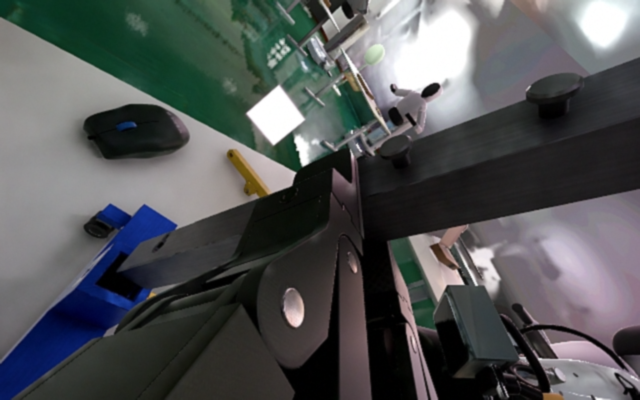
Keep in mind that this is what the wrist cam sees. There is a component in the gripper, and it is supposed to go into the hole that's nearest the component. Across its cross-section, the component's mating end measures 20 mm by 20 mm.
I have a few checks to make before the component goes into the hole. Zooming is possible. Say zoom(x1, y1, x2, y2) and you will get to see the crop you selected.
zoom(60, 160, 270, 370)
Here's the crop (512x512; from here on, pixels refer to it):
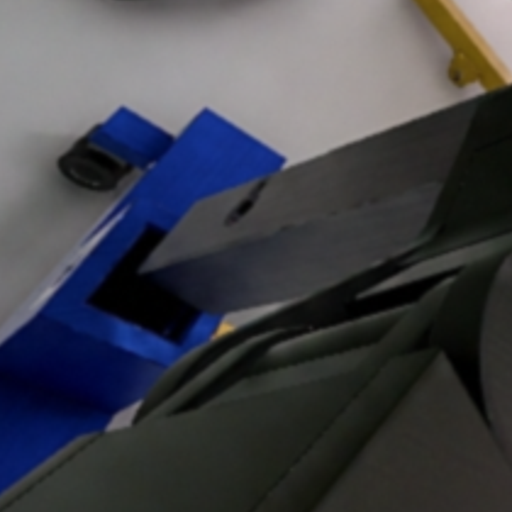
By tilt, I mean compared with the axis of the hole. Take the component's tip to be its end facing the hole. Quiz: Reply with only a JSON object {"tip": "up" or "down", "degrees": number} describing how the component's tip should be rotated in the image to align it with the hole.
{"tip": "down", "degrees": 7.4}
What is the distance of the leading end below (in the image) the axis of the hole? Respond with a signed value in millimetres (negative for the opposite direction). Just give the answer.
-4
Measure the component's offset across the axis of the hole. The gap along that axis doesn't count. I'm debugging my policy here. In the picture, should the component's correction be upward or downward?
Downward
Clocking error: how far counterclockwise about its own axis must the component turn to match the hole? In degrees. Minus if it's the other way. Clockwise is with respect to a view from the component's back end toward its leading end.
1.2
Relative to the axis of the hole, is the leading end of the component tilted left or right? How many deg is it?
left, 7.8°
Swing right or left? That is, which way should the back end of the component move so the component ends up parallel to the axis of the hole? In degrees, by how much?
left, 7.8°
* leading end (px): (204, 258)
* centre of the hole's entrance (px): (163, 282)
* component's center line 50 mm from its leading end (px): (340, 219)
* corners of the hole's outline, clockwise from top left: (148, 223), (230, 266), (179, 344), (82, 302)
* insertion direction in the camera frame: [-0.78, 0.45, 0.43]
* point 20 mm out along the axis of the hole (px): (203, 254)
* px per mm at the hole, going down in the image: 4.5
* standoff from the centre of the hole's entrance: 11 mm
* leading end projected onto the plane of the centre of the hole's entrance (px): (182, 273)
